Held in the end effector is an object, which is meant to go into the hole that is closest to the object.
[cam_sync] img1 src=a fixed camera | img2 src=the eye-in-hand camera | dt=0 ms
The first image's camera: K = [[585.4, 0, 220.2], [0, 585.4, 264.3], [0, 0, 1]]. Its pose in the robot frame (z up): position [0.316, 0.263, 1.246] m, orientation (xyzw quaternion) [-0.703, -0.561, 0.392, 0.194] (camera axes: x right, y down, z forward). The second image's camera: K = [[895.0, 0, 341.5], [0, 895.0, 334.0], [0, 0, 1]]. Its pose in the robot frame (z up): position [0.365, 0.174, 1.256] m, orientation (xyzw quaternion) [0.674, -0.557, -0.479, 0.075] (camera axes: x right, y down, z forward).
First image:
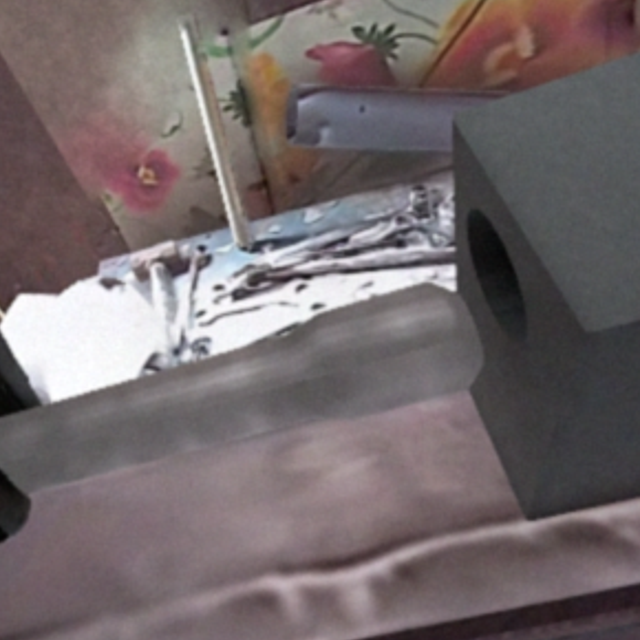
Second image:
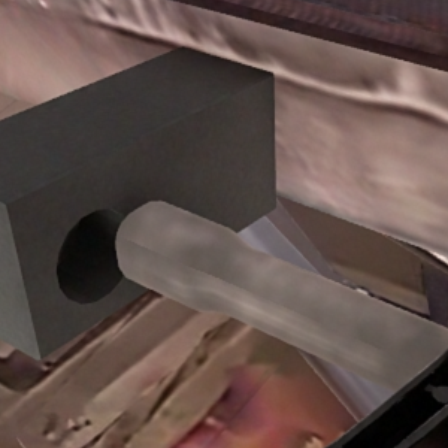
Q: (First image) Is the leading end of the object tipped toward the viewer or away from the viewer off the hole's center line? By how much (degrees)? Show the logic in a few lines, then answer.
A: Leading end at (468, 328)
50 mm back along its center line: (120, 425)
If it were straight, that would be at (119, 424)
The difference has a component of 0.3 px away from the viewer
At about 2.78 px/mm, that's 0.3 / 2.78 = 0.1 mm
Its rear end leans asin(0.1 / 50) = 0° that way
=> 0°
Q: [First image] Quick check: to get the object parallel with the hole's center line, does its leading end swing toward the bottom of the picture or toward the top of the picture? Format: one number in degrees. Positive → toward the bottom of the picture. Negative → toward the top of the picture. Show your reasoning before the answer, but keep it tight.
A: Leading end at (468, 328)
50 mm back along its center line: (120, 425)
If it were straight, that would be at (119, 424)
The difference has a component of 1.4 px toward the bottom of the picture
At about 7.05 px/mm, that's 1.4 / 7.05 = 0.2 mm
Its rear end leans asin(0.2 / 50) = 0° that way
=> 0
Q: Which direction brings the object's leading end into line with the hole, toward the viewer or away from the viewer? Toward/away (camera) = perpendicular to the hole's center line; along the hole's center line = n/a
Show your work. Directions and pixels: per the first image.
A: The first image: leading end at (468, 328), hole at (494, 275)
The second image: leading end at (136, 236), hole at (96, 257)
Let g be the gap along the axis, d the offset away from the first image's camera, and s the offset downward in the first image
s ≈ 5.6 mm
In the first image it looks 5.1 mm out along the axis: 0.97 g + 0.24 d - 0.01 s = 5.1
In the second image it looks 4.5 mm out along the axis: 0.75 g + 0.64 d - 0.18 s = 4.5
Solving: g = 4.5 mm, d = 3.3 mm
=> toward
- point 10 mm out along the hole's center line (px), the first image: (414, 298)
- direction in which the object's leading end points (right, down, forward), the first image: [0.94, -0.30, -0.17]
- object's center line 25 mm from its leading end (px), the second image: (246, 284)
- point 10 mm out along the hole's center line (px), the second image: (137, 276)
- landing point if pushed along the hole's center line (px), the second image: (118, 228)
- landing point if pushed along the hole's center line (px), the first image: (502, 319)
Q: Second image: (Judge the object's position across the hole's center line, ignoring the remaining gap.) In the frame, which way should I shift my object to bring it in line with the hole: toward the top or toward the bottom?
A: bottom
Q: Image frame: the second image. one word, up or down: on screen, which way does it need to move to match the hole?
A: down
